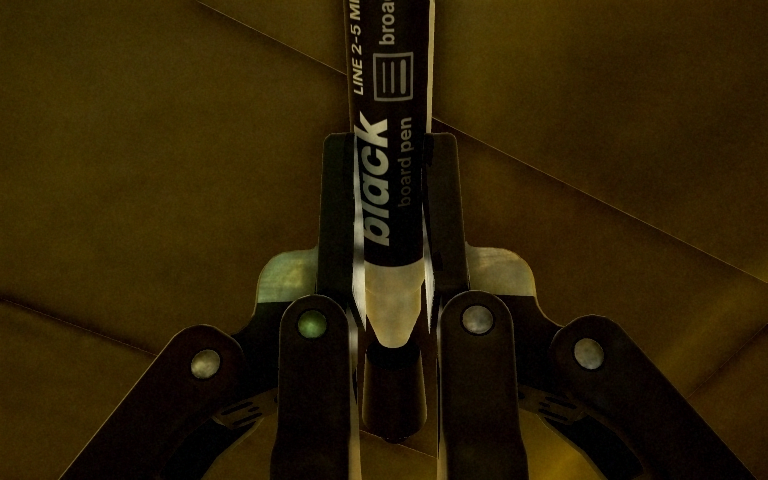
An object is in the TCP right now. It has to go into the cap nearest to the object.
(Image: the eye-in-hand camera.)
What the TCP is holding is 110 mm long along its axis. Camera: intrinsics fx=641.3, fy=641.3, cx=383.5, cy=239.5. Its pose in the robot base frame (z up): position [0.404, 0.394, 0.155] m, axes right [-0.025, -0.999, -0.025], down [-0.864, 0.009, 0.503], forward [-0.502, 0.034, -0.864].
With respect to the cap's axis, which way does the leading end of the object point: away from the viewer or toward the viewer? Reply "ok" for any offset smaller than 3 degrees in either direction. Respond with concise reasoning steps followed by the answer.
Leading end at (393, 338)
50 mm back along its center line: (391, 167)
If it were straight, that would be at (389, 165)
The difference has a component of 2.2 px toward the viewer
At about 1.73 px/mm, that's 2.2 / 1.73 = 1.3 mm
Its tail end leans asin(1.3 / 50) = 1° that way, so its leading end points away from the viewer
So: ok
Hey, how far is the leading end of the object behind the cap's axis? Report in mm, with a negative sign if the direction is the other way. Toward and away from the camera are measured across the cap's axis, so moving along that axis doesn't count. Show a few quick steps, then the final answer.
Leading end at (393, 338), cap at (393, 353)
Gap along the axis ≈ 7.1 mm
Pushed straight in, it lands at (393, 358)
Its miss has a component of 5.7 px toward the viewer
Scale that way ≈ 2.38 px/mm
Offset = 5.7 / 2.38 = 2.4 mm
So: -2.4
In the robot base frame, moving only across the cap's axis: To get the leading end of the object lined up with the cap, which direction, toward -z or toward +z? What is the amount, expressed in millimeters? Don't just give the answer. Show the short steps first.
Move to the right ≈ -0.1 mm, along [0.00, -1.00, -0.03]
Move away from the viewer ≈ 2.4 mm, along [-0.01, 0.03, -1.00]
z: -0.1 × -0.03 + 2.4 × -1.0 = -2.4 mm
So: -z, 2.4 mm
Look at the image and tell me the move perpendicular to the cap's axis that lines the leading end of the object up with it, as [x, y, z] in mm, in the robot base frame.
[0.0, 0.2, -2.4]
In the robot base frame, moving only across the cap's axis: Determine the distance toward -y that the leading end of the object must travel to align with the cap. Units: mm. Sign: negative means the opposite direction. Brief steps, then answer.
Move to the right ≈ -0.1 mm, along [0.00, -1.00, -0.03]
Move away from the viewer ≈ 2.4 mm, along [-0.01, 0.03, -1.00]
y: -0.1 × -1.0 + 2.4 × 0.03 = 0.2 mm
So: -0.2
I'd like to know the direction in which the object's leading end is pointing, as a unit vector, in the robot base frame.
[-1.00, 0.01, -0.02]
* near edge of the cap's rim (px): (393, 370)
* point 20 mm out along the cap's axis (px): (391, 293)
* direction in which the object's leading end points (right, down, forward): [0.02, 0.86, 0.52]
